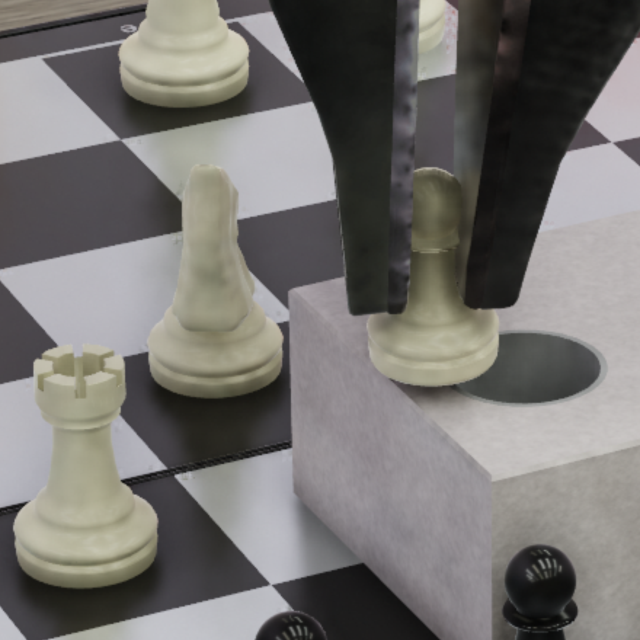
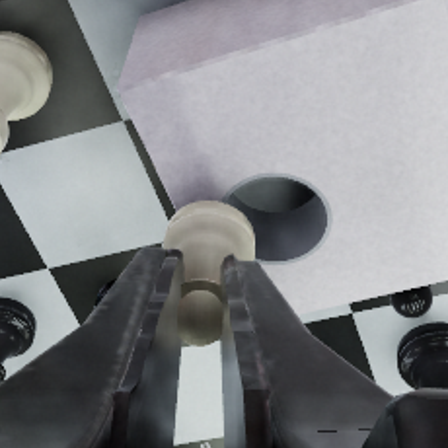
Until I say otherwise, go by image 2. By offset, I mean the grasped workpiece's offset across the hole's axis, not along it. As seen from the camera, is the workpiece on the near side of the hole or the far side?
far
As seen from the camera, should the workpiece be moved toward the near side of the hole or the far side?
near
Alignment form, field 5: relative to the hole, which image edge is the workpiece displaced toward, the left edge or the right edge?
Left edge
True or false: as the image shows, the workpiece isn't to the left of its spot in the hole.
False
